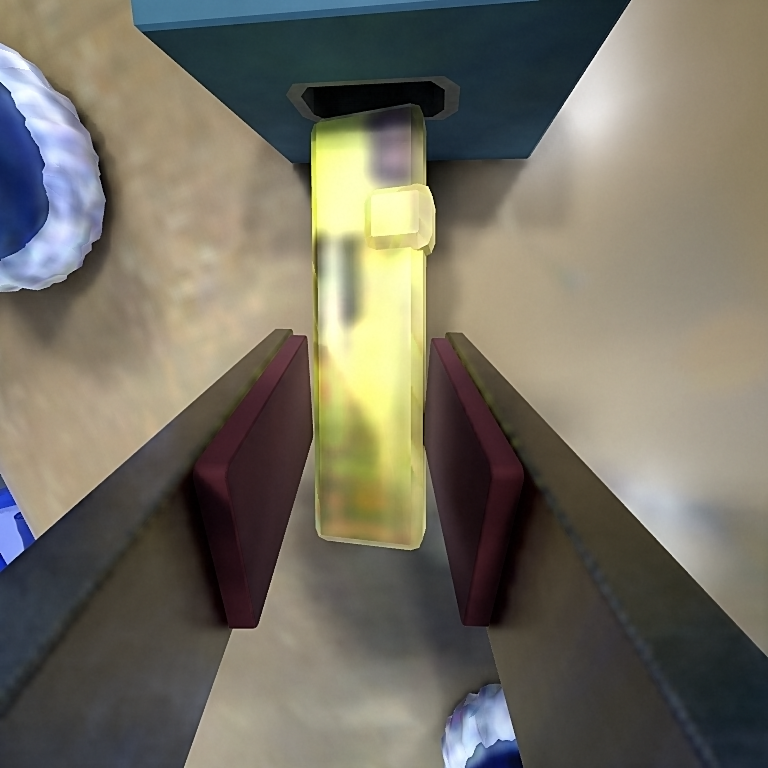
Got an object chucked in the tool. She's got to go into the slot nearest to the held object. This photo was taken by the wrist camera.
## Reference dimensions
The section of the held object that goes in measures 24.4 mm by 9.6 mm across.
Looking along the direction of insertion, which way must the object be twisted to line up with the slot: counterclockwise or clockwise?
clockwise
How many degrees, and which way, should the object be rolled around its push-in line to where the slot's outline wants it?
5° clockwise.
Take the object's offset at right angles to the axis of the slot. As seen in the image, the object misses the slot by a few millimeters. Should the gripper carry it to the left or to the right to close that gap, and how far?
To the right, 1.2 mm
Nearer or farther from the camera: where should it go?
nearer
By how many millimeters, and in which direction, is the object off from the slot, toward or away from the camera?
2.4 mm away from the camera
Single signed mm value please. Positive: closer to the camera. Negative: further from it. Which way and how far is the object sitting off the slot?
-2.4
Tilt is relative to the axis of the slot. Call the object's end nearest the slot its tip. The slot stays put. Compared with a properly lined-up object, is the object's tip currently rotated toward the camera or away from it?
The tip is rotated 12° away from the camera.
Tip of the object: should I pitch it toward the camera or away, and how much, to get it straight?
Toward, 12°
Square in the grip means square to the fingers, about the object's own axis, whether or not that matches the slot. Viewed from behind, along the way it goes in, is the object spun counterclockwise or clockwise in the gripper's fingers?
counterclockwise
